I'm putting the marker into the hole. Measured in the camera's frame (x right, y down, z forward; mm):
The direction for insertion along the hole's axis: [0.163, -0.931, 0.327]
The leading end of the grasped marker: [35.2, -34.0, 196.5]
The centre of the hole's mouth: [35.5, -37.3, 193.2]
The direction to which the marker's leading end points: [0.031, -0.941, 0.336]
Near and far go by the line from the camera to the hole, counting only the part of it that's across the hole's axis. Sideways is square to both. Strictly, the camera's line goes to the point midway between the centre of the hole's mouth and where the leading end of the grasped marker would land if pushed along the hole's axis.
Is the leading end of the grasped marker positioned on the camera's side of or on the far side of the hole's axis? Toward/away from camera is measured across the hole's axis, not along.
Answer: far side
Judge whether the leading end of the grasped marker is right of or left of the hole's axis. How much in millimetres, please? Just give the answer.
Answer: 0 mm
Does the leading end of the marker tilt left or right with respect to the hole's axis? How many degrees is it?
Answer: 8° left
